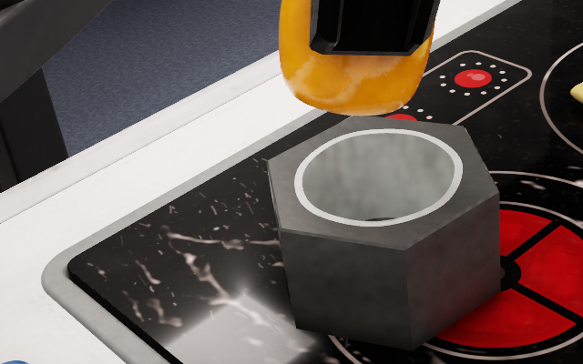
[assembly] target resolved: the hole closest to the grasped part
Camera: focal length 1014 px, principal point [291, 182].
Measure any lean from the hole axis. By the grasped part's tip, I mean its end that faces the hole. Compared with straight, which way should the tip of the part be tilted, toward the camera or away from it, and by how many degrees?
Away from the camera, 7°
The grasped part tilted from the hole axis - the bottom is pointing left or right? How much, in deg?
left, 14 deg
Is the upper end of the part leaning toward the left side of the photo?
No
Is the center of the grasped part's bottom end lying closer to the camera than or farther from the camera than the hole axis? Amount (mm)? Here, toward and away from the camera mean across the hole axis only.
farther, 9.6 mm
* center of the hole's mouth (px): [377, 174]
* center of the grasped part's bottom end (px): [344, 96]
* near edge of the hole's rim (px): [382, 220]
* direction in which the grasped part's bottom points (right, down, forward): [-0.12, 0.88, 0.46]
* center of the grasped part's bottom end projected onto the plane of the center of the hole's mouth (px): [351, 156]
